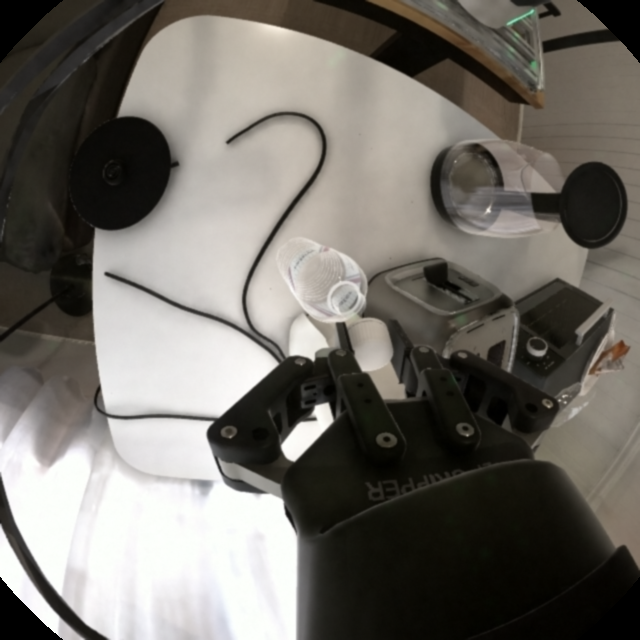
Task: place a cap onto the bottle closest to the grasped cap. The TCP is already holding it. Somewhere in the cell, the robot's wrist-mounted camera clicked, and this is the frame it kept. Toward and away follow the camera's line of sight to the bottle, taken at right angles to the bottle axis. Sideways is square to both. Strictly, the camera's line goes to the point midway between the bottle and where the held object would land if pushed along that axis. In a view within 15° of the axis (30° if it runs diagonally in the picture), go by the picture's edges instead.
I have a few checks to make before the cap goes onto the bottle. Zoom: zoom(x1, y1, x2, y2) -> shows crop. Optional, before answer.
zoom(280, 270, 390, 380)
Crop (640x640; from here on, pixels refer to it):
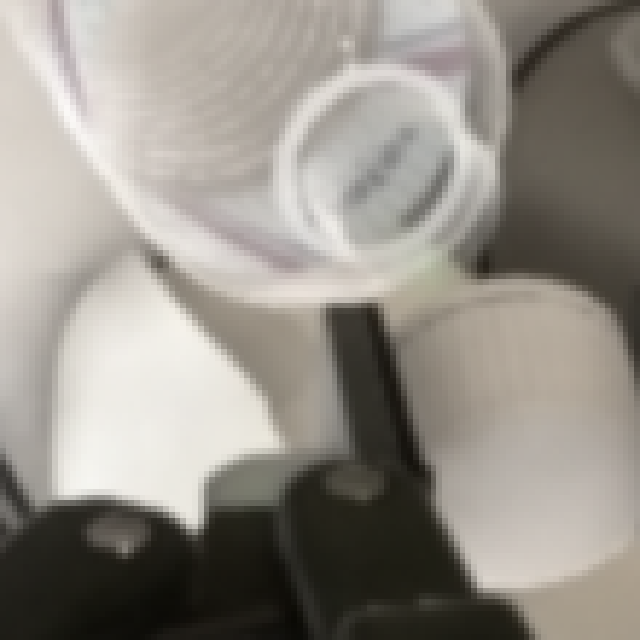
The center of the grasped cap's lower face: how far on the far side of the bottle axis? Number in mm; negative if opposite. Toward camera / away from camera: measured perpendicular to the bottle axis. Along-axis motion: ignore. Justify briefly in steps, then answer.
Leading end at [499, 377], bottle at [422, 207]
Gap along the axis ≈ 41.6 mm
Pushed straight on, it lands at [360, 238]
Its miss has a component of 24.7 px to the near side
Scale that way ≈ 6.83 px/mm
Offset = 24.7 / 6.83 = 3.6 mm
So: -3.6
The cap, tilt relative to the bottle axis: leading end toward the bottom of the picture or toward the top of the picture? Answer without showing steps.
Up
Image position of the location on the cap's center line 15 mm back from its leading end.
[522, 483]
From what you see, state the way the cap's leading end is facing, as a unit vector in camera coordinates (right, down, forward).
[-0.04, -0.66, 0.75]
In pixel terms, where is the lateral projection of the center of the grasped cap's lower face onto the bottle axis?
[572, 338]
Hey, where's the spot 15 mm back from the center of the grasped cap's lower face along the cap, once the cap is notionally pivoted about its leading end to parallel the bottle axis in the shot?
[563, 442]
